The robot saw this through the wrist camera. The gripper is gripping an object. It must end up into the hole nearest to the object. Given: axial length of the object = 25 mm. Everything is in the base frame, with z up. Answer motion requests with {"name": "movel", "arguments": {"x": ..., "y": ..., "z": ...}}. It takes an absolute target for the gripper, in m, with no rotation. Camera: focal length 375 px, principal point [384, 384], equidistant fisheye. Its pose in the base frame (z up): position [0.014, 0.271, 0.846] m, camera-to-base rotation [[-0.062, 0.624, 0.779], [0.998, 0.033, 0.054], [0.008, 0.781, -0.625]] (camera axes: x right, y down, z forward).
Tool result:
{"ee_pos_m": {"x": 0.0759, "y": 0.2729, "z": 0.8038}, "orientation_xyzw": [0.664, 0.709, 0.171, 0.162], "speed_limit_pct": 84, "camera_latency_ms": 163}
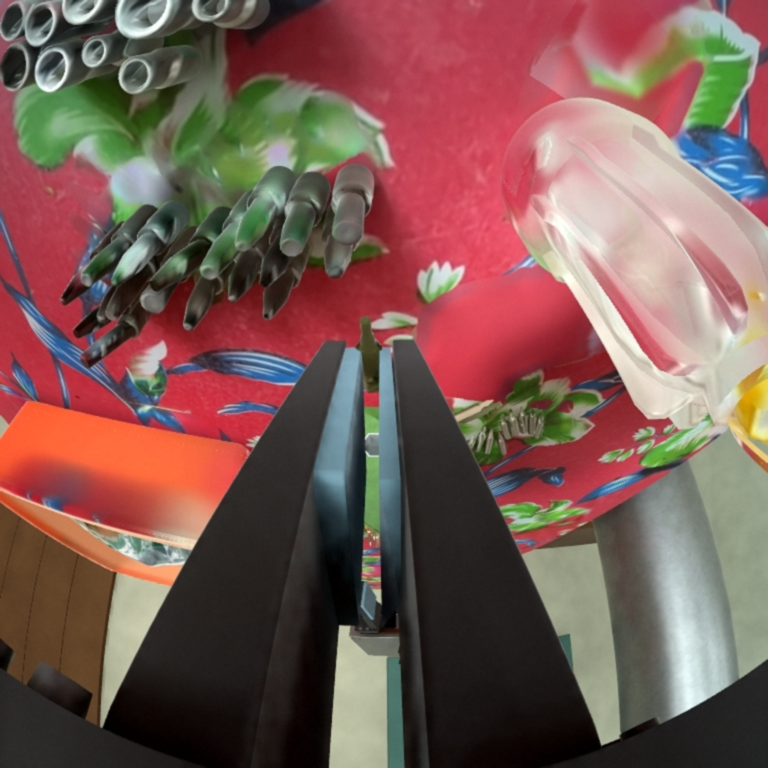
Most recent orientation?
[0.664, 0.709, 0.171, 0.162]
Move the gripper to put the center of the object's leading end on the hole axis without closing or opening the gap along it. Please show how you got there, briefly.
Now at {"x": 0.0759, "y": 0.2729, "z": 0.8038}
Move by {"x": -0.0005, "y": -0.0024, "z": -0.0030}
x: 0.0759 - 0.0005 = 0.0754
y: 0.2729 - 0.0024 = 0.2705
z: 0.8038 - 0.0030 = 0.8008
Answer: {"name": "movel", "arguments": {"x": 0.0754, "y": 0.2705, "z": 0.8008}}
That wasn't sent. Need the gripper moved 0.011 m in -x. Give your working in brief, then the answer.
Now at {"x": 0.0759, "y": 0.2729, "z": 0.8038}
Move by {"x": -0.0110, "y": 0.0000, "z": 0.0000}
x: 0.0759 - 0.0110 = 0.0649
y: 0.2729 + 0.0000 = 0.2729
z: 0.8038 + 0.0000 = 0.8038
Answer: {"name": "movel", "arguments": {"x": 0.0649, "y": 0.2729, "z": 0.8038}}
